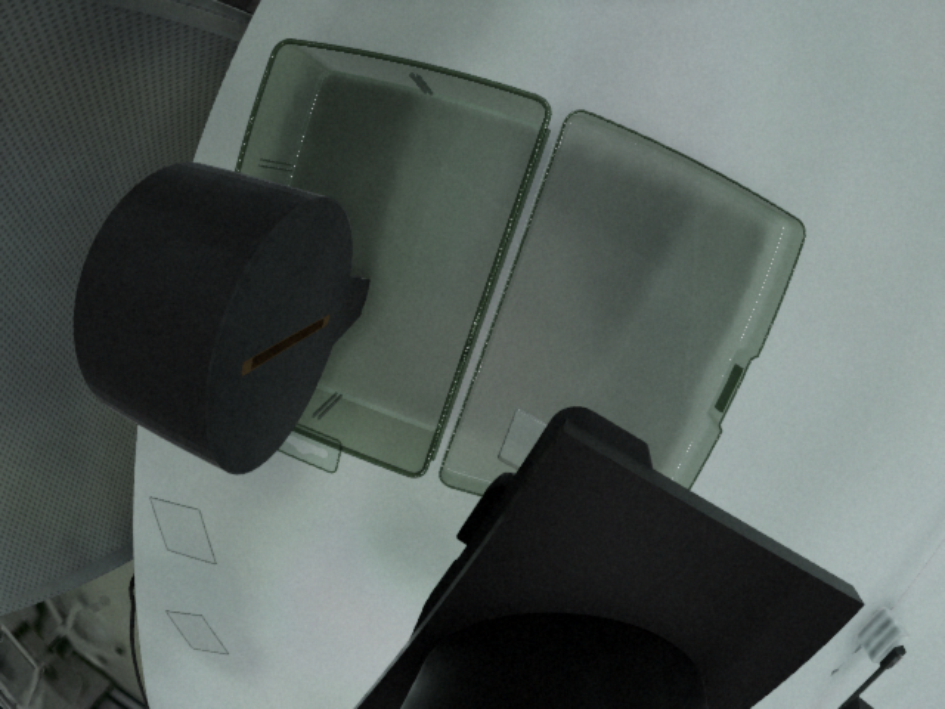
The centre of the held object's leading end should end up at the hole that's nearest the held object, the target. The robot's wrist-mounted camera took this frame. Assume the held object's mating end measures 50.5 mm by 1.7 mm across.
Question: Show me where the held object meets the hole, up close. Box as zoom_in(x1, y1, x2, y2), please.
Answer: zoom_in(200, 190, 620, 610)
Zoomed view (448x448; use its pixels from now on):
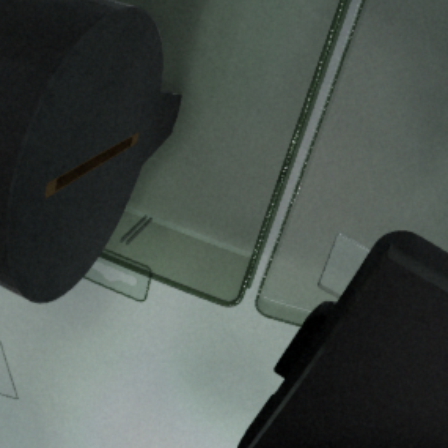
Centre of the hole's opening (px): (99, 159)
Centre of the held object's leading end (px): (328, 255)
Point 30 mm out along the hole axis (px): (185, 192)
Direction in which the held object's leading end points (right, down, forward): [-0.87, -0.49, 0.07]
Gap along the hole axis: 0.080 m
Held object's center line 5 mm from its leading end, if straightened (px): (341, 259)
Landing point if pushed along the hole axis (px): (124, 180)

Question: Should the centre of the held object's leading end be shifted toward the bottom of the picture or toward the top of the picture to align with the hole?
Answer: Up

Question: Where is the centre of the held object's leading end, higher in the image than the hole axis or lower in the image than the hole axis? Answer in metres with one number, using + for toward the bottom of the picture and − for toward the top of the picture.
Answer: 0.003

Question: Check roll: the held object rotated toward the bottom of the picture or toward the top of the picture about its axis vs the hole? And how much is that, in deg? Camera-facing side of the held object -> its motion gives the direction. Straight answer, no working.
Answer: Up, 1 deg

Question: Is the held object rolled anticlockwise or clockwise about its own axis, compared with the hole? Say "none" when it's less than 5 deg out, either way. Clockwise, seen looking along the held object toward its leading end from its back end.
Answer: none

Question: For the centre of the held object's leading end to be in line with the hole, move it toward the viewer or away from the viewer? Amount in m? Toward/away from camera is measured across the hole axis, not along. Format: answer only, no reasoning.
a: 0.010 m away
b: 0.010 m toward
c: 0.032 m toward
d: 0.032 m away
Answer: c

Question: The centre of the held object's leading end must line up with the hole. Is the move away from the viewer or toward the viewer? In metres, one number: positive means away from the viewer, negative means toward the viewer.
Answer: -0.032

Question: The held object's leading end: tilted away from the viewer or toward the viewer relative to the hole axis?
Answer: Away

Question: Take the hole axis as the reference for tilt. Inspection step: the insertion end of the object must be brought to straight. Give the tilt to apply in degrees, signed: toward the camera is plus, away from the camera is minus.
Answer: 3°

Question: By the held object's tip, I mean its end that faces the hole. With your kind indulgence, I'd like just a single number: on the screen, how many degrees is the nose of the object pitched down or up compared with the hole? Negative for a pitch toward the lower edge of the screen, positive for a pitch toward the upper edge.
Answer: +10°
